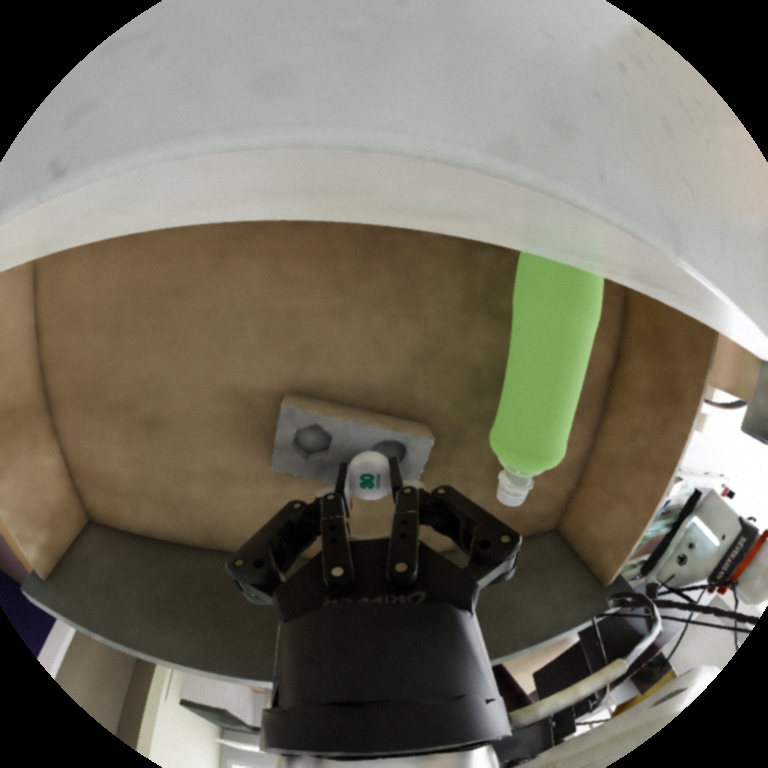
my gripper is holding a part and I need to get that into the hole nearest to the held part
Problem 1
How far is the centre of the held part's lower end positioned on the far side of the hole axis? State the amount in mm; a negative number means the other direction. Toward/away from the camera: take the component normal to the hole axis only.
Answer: +1
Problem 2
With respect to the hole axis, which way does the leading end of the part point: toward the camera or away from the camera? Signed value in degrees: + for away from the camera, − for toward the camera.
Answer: +8
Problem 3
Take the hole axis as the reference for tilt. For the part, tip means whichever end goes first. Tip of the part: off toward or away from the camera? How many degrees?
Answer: Away, 8°
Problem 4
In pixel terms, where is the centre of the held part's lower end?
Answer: (370, 470)
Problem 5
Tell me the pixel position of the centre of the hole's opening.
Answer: (387, 458)
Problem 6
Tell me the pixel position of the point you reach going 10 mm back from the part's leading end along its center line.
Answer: (370, 477)
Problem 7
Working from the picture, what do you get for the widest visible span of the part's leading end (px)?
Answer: 43
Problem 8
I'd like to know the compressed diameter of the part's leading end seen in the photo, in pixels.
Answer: 38
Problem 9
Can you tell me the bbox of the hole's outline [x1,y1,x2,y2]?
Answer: [365, 439, 408, 476]
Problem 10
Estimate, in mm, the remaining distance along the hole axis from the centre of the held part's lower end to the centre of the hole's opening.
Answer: 9 mm
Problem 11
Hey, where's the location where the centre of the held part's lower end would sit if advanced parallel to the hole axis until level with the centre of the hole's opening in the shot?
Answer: (368, 464)
